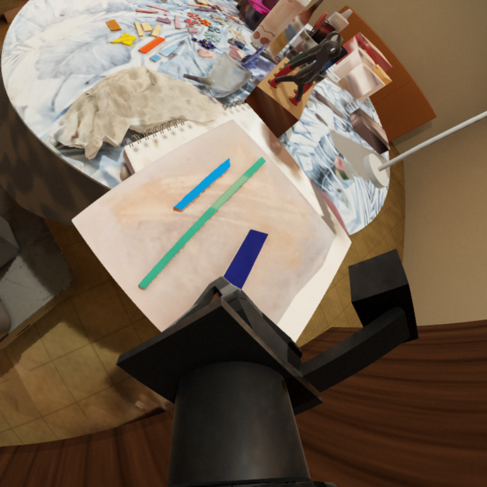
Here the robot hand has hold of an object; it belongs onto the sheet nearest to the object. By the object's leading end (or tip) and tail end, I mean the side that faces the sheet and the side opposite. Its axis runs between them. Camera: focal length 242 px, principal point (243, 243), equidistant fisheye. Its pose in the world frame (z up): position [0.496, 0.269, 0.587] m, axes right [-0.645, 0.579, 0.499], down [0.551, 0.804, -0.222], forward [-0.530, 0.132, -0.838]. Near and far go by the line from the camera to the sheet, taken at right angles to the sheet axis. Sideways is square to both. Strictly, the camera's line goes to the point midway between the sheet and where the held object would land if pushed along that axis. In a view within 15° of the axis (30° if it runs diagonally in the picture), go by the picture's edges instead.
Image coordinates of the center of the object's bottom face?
(243, 258)

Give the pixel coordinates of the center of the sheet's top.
(236, 233)

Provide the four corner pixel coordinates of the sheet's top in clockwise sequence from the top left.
(64, 224), (239, 115), (337, 239), (233, 395)

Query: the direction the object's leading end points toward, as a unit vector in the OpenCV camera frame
[-0.73, 0.30, 0.61]

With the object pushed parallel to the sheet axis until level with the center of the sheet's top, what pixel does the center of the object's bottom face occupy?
(228, 263)

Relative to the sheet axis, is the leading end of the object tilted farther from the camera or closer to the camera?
Closer

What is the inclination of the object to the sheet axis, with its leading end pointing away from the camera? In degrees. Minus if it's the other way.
-18.9

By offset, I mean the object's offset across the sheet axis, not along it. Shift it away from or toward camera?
Away

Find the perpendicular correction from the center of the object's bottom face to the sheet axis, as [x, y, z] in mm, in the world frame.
[-31.7, -20.1, 0.0]

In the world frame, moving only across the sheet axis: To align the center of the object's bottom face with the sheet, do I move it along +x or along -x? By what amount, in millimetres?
-x, 31.7 mm

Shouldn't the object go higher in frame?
Yes

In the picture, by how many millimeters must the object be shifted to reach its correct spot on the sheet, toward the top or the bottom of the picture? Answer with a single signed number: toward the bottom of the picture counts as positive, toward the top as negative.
-27.1 mm

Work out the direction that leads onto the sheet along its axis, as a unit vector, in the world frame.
[0.00, 0.00, -1.00]
